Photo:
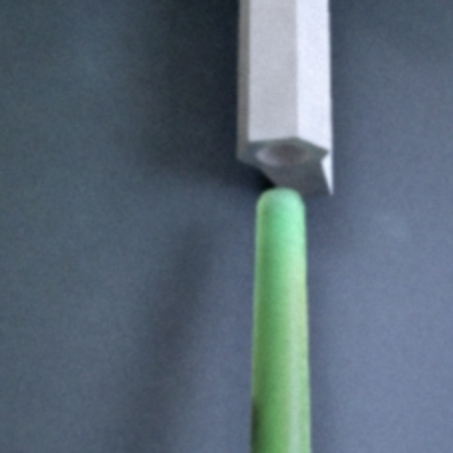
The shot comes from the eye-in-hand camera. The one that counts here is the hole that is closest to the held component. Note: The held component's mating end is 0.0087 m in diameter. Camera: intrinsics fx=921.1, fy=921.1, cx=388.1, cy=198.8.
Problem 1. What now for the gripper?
Swing the held component's rear end 10 degrees away from the camera, pivoting on its leading end. Shift the held component 0.6 mm right and 3.2 mm toward the camera. Then push it straight in.
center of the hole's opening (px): [284, 155]
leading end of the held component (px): [280, 195]
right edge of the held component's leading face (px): [302, 195]
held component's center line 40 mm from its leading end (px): [279, 423]
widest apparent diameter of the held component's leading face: 43 px
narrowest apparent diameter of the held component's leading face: 22 px
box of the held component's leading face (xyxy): [259, 184, 302, 206]
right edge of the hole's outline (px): [311, 155]
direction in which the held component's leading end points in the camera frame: [-0.06, -0.86, 0.51]
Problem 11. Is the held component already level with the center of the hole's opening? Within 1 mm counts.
no
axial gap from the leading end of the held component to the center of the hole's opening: 6.1 mm
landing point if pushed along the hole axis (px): [280, 162]
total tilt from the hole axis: 10 degrees
